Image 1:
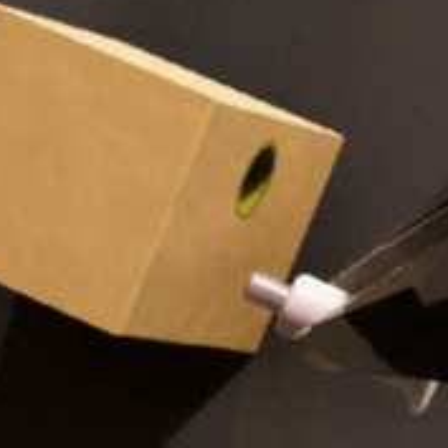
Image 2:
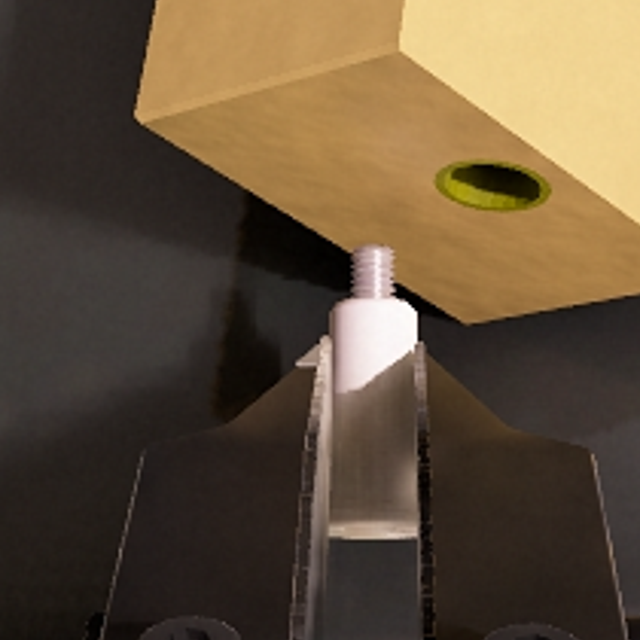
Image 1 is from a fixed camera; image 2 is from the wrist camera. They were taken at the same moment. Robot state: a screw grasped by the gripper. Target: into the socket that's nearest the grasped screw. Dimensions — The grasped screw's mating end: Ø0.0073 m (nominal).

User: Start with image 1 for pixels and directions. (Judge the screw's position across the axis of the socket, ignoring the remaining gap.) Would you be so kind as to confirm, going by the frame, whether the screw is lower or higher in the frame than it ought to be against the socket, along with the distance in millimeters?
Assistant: Lower, 11.1 mm
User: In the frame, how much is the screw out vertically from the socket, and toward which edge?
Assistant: 11.1 mm, toward the bottom edge
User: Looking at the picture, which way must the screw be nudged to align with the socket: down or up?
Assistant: Up
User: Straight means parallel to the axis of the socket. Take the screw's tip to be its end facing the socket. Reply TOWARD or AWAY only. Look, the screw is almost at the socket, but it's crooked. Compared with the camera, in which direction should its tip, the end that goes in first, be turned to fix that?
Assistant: AWAY
